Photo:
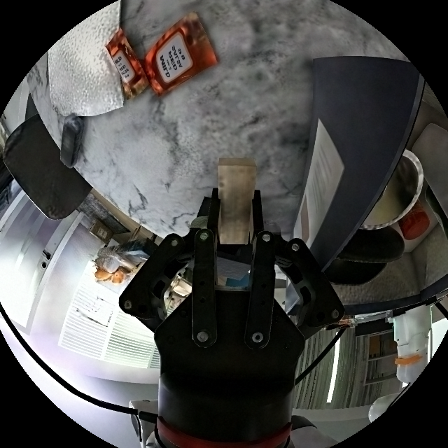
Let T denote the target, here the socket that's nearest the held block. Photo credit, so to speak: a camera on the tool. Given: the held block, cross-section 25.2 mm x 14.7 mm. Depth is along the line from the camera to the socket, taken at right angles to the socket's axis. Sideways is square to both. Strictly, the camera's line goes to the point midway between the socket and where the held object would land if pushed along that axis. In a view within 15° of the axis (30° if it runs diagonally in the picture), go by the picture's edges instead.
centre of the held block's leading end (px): [233, 238]
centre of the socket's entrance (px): [228, 246]
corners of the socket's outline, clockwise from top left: [217, 236], [241, 242], [239, 256], [214, 250]
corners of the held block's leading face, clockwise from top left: [220, 233], [246, 233], [247, 244], [220, 244]
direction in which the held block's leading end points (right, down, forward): [0.01, 0.74, 0.67]
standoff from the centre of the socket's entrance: 2.8 cm
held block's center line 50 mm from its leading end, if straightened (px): [249, 203]
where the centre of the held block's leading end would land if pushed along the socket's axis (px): [227, 251]

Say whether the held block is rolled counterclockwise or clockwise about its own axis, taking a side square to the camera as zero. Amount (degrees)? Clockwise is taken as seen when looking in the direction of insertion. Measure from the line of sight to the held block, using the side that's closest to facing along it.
counterclockwise, 3°

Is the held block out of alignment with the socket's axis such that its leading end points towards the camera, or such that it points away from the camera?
towards

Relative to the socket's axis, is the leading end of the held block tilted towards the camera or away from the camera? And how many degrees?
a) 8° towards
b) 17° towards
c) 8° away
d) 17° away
a

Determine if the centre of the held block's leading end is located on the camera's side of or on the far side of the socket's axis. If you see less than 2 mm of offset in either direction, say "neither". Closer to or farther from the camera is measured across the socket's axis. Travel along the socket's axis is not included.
camera's side

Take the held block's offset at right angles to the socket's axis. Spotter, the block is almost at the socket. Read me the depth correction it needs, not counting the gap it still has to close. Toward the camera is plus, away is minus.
-6 mm

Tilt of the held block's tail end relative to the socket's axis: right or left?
left

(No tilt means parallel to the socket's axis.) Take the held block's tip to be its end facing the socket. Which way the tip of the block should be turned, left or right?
It should be turned to the left.

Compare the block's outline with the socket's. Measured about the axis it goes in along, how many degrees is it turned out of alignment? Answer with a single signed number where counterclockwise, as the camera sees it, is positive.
+9 degrees
